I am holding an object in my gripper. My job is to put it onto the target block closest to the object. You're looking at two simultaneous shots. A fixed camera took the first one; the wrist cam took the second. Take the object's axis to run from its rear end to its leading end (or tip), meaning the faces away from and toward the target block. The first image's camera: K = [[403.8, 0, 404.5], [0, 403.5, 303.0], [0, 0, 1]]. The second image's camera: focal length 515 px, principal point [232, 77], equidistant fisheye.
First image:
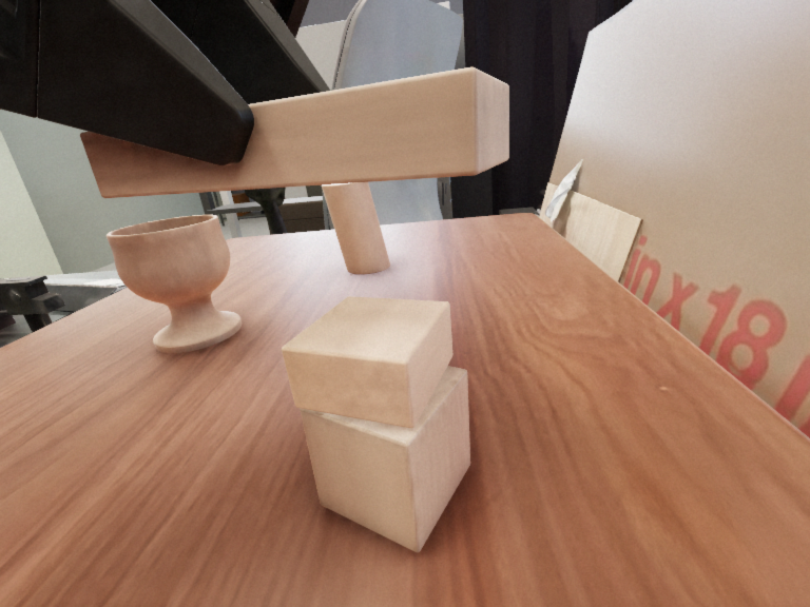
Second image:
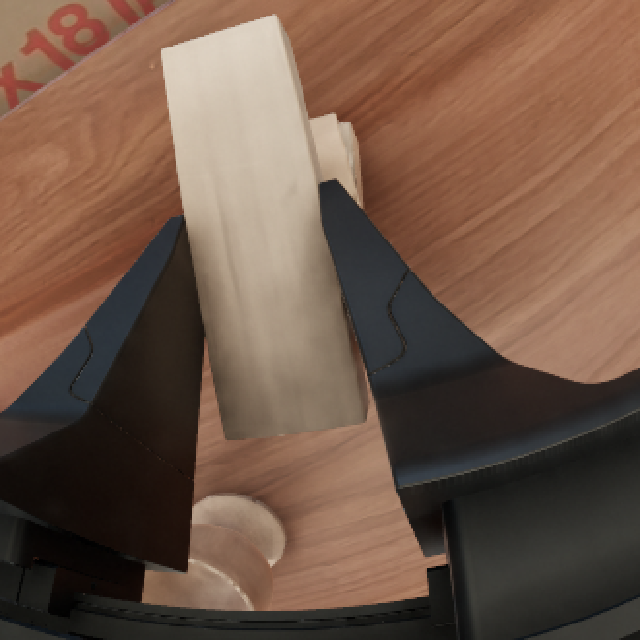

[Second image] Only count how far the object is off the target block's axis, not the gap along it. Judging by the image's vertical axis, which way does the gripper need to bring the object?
Up

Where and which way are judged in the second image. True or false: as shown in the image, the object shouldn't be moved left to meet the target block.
True

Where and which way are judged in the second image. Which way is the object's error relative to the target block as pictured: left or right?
Left
